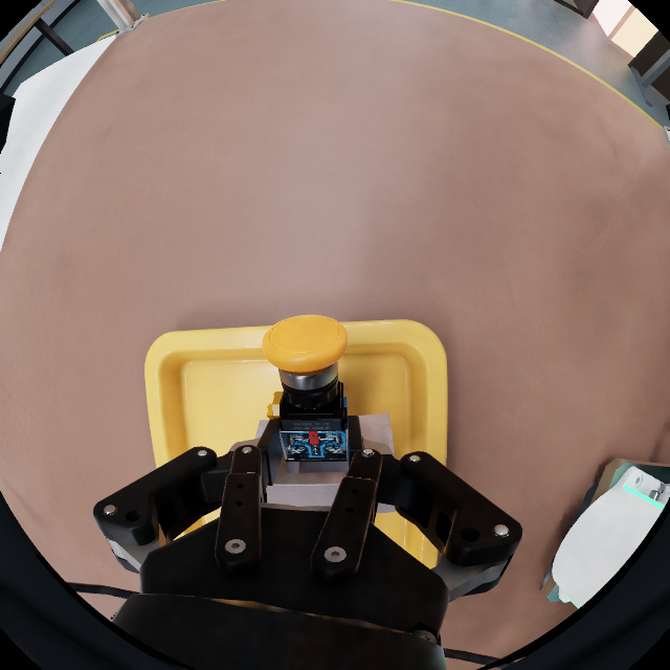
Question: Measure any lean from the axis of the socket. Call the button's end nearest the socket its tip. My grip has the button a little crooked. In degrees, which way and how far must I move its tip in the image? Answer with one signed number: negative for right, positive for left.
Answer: -4.0°
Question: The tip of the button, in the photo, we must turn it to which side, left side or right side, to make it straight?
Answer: right
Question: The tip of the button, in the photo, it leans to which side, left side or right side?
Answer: left
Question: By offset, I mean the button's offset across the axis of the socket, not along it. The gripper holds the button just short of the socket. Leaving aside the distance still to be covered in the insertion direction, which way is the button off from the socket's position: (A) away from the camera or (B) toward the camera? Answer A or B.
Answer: B
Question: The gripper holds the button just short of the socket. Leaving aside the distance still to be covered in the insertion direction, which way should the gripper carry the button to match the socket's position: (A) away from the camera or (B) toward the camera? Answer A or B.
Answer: A
